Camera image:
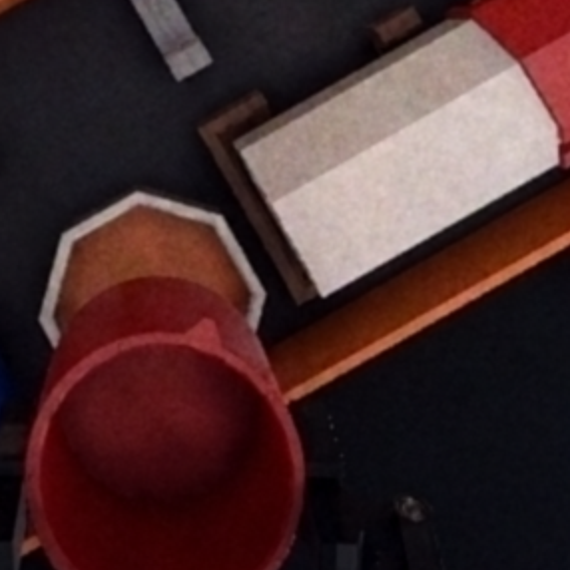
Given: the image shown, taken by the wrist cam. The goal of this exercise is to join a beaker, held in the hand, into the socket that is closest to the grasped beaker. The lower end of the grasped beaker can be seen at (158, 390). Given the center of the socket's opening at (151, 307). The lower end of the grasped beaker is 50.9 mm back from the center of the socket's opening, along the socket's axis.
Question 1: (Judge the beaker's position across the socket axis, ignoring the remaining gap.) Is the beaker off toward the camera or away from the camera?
away from the camera

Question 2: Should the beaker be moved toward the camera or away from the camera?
toward the camera

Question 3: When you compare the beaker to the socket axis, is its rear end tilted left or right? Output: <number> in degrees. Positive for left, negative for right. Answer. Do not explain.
-1
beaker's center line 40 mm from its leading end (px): (163, 472)
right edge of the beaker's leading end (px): (271, 389)
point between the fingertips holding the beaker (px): (161, 445)
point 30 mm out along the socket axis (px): (152, 344)
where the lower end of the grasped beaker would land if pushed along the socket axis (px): (156, 317)
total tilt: 2°
